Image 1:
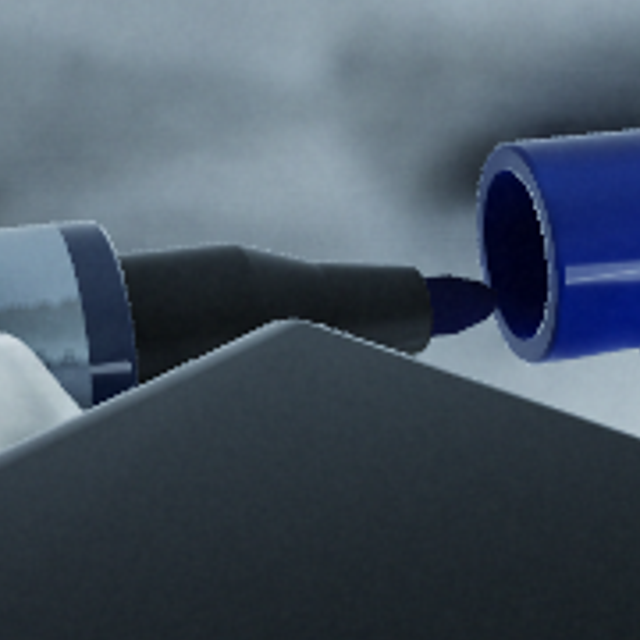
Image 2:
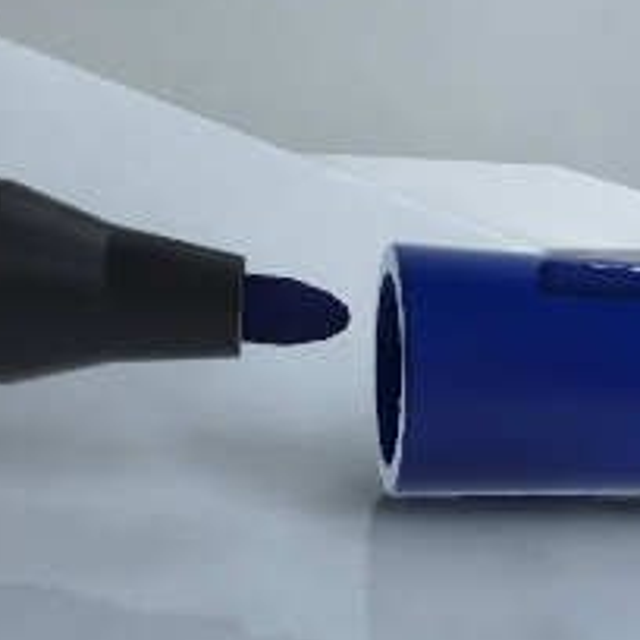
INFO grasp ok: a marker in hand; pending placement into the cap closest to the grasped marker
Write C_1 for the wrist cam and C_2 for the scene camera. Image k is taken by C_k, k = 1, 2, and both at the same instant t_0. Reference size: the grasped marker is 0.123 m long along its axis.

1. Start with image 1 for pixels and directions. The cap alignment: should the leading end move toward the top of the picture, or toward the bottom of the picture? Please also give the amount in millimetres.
up, 3.2 mm
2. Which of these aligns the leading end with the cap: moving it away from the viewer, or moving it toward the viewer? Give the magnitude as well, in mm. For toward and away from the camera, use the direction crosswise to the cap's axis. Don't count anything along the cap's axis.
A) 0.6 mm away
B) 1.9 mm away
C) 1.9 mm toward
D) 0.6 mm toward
B
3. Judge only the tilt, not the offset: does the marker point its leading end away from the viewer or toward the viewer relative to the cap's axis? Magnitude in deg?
away, 5 deg
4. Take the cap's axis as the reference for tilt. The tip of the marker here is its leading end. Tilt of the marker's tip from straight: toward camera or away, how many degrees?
Away, 5°
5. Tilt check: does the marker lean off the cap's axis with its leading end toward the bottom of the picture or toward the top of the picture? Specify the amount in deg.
down, 1 deg
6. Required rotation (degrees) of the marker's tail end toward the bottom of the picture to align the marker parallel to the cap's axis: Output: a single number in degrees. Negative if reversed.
1
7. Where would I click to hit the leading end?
(497, 299)
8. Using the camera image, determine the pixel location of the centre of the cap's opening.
(514, 255)
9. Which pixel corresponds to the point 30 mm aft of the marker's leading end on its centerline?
(120, 343)
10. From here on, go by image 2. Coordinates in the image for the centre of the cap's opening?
(387, 370)
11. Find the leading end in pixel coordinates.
(351, 318)
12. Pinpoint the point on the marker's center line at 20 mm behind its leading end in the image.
(27, 286)
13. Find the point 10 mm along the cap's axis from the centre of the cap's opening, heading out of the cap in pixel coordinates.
(237, 365)
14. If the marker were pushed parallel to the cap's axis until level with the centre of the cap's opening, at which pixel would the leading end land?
(390, 320)
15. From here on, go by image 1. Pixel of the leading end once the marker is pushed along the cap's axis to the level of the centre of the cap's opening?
(529, 294)
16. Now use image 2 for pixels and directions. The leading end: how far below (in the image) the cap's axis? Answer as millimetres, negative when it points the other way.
-3.5
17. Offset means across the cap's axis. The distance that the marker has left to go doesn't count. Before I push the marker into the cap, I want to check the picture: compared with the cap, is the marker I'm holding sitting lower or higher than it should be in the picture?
higher
